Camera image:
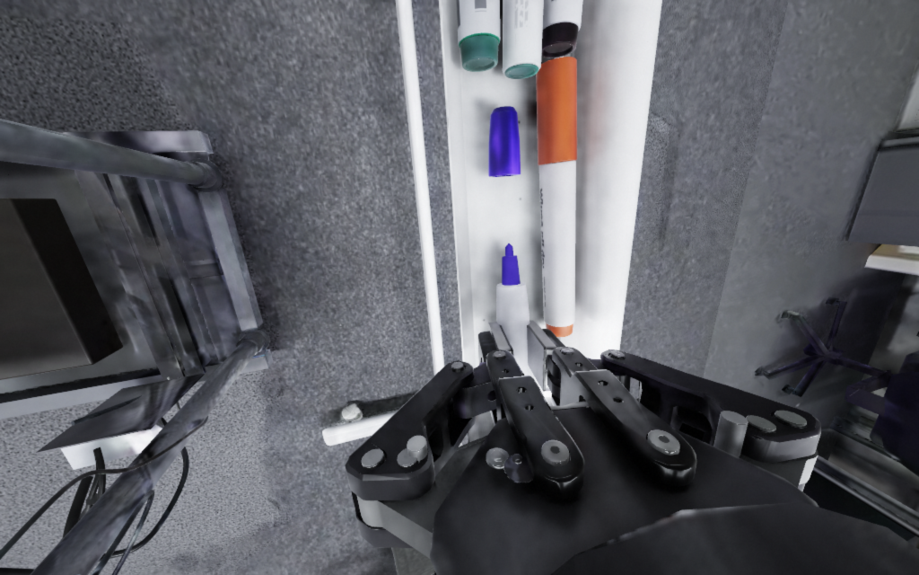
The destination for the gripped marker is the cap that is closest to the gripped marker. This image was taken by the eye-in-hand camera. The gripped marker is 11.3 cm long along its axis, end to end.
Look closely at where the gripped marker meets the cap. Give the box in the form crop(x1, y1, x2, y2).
crop(420, 120, 620, 320)
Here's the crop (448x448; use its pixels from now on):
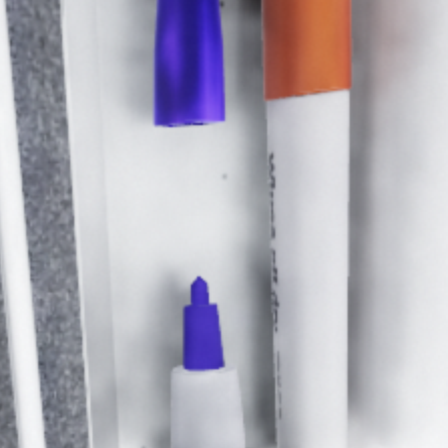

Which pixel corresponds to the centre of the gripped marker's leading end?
(198,275)

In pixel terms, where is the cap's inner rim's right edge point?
(217,122)

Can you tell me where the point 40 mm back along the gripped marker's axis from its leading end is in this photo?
(207,439)

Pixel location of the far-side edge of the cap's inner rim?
(189,125)

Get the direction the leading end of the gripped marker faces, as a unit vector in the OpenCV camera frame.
[-0.08, -0.98, -0.16]

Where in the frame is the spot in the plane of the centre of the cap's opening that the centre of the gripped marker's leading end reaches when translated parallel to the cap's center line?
(197,124)

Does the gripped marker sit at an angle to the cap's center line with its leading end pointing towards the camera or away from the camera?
Away

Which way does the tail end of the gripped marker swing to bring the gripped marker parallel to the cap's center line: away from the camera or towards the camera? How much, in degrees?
Away, 8°

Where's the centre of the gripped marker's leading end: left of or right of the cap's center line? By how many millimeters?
Right, 1.8 mm

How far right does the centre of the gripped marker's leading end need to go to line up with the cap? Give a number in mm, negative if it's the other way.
-1.8

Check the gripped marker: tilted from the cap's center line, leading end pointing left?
Yes

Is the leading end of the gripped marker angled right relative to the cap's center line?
No
